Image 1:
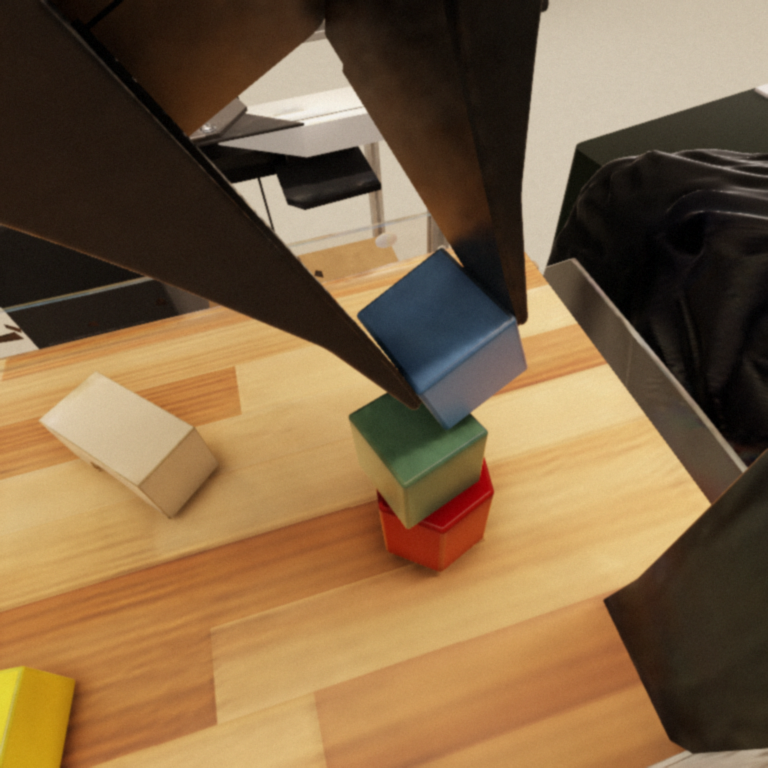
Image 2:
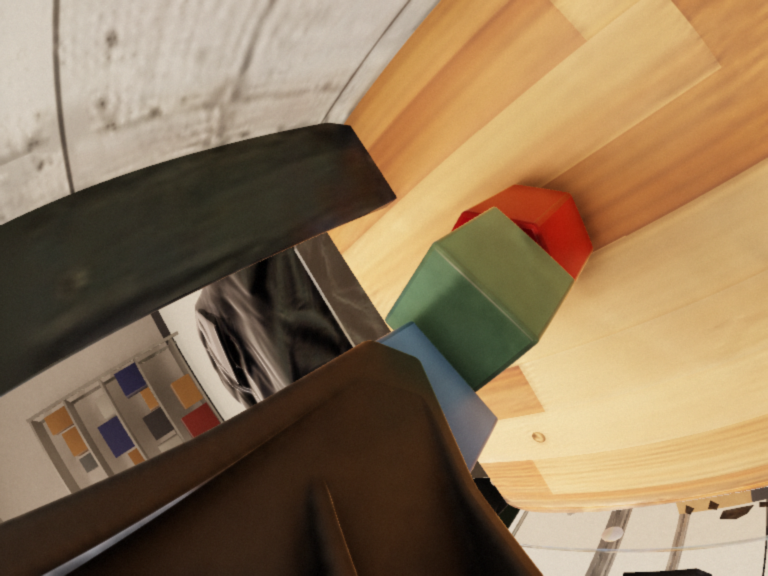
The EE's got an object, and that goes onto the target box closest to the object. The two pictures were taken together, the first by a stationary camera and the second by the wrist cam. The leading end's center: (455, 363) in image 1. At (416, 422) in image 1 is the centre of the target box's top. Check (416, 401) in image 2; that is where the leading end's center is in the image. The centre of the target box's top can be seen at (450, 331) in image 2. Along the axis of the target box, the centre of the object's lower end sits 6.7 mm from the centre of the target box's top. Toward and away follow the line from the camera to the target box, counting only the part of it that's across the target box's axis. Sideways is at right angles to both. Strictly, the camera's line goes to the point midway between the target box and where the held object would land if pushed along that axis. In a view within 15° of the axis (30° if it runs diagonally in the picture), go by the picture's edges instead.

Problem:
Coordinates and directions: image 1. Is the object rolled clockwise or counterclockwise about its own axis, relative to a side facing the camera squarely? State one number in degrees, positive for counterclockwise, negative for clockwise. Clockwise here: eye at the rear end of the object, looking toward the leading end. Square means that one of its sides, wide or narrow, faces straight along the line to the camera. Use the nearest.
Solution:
12
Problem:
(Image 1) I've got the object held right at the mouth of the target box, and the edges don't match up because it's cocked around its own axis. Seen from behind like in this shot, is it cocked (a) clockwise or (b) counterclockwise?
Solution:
a
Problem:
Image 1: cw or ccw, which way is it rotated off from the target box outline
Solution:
cw
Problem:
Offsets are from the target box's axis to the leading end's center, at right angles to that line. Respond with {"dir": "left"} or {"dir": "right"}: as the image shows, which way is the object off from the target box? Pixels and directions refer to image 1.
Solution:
{"dir": "right"}
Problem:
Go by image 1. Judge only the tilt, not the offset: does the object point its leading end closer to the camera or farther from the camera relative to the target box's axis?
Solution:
Farther
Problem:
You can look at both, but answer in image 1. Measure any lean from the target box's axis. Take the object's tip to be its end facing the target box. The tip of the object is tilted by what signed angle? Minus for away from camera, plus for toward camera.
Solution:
-14°
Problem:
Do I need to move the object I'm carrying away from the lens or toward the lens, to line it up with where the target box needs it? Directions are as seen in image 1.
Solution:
I need to move it toward the lens.
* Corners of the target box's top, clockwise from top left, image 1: (345, 414), (427, 366), (490, 431), (404, 488)
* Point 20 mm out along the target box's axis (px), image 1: (415, 379)
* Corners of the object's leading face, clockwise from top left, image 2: (344, 383), (413, 317), (501, 418), (418, 469)
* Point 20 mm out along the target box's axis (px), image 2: (392, 384)
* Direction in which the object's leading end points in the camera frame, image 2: [0.49, -0.17, 0.86]
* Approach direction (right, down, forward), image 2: [0.64, -0.42, 0.65]
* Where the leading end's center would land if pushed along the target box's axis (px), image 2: (432, 385)
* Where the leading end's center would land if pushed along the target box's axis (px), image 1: (454, 377)
